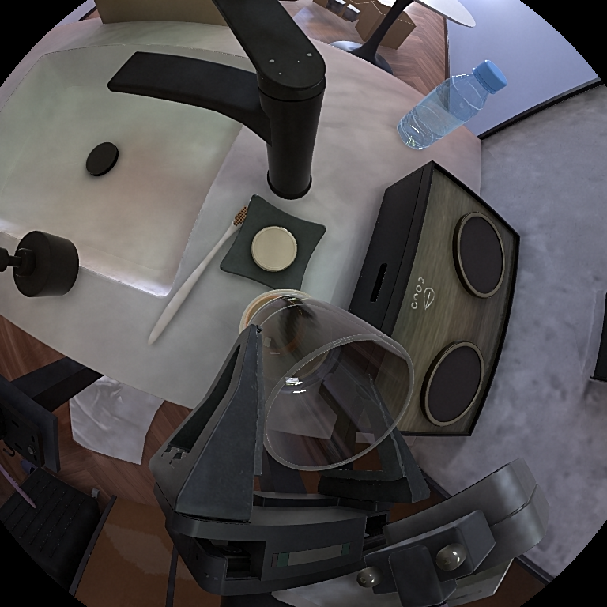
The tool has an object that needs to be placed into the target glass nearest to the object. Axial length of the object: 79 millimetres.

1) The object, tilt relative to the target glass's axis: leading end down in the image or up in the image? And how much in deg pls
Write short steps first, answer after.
Leading end at [290, 339]
50 mm back along its center line: [320, 379]
If it were straight, that would be at [310, 359]
The difference has a component of 22.1 px down in the image
At about 1.96 px/mm, that's 22.1 / 1.96 = 11.3 mm
Its back end leans asin(11.3 / 50) = 13° that way, so its leading end points up in the image
=> 13° up

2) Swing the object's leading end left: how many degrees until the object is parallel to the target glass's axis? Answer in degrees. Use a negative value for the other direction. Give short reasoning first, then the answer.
Leading end at [290, 339]
50 mm back along its center line: [320, 379]
If it were straight, that would be at [310, 359]
The difference has a component of 11.1 px right
At about 2.01 px/mm, that's 11.1 / 2.01 = 5.5 mm
Its back end leans asin(5.5 / 50) = 6° that way, so its leading end points left
=> -6

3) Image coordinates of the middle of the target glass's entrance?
[287, 337]

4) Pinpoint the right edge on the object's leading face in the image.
[332, 335]

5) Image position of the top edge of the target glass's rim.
[286, 291]

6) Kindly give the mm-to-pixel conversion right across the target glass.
1.3

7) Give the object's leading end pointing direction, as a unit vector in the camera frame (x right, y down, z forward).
[-0.34, -0.27, 0.90]

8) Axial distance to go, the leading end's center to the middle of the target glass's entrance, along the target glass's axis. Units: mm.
Unclear from nearly end-on: roughly 21 to 41 mm. A side view would help.

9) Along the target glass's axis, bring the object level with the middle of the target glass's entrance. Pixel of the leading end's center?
[284, 333]

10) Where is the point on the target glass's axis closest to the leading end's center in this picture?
[293, 343]
